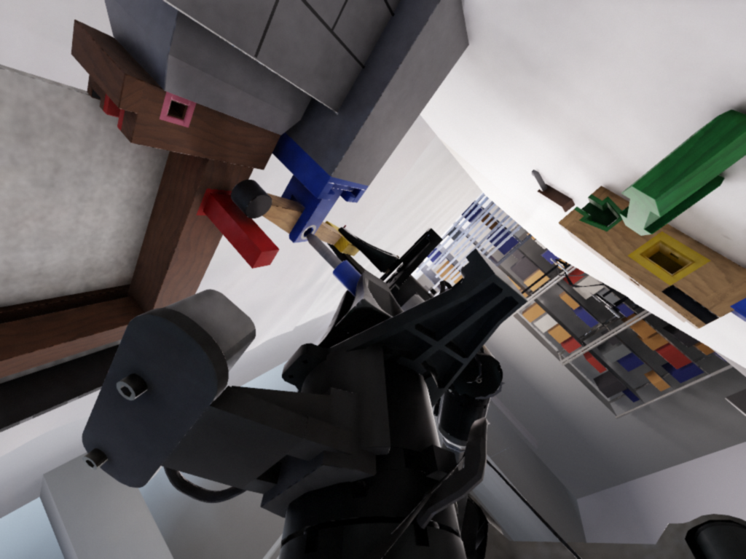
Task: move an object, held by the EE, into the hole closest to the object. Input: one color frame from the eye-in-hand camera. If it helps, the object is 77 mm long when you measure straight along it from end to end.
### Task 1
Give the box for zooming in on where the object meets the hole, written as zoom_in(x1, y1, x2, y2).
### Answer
zoom_in(250, 190, 350, 290)
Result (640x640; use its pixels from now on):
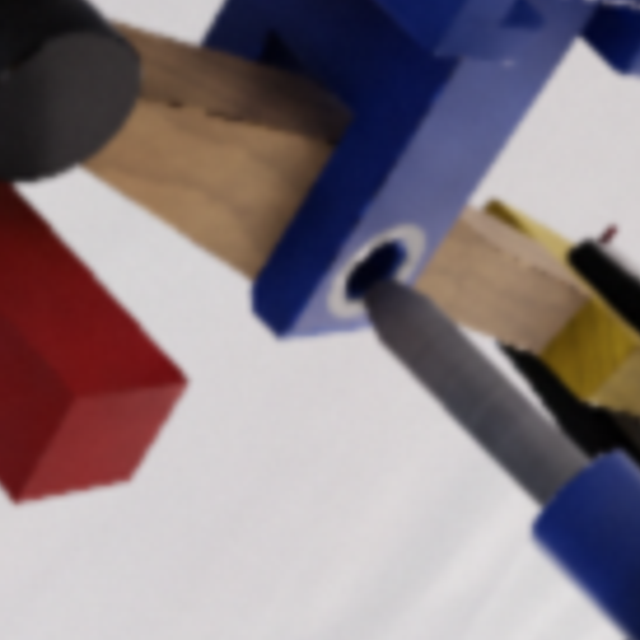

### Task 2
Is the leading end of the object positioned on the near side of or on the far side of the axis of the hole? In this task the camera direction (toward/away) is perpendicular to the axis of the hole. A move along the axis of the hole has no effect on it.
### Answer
Near side

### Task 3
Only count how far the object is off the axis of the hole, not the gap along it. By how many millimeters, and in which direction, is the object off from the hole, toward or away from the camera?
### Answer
7.3 mm toward the camera

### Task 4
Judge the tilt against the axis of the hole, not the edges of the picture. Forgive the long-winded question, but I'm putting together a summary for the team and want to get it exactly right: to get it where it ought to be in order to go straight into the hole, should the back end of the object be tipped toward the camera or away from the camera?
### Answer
Toward

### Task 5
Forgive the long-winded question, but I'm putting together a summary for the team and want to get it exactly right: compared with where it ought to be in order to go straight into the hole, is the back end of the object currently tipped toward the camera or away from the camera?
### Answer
Away
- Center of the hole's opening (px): (376, 271)
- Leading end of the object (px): (376, 290)
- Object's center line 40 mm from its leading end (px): (608, 529)
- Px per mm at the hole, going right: 8.1
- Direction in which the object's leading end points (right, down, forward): [-0.70, -0.71, 0.09]
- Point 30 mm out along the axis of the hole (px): (540, 438)
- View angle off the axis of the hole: 64°

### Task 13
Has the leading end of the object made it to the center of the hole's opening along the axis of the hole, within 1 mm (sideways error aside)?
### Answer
No
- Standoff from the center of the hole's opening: 0.0052 m
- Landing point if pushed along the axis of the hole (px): (347, 260)
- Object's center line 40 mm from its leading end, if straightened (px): (605, 524)
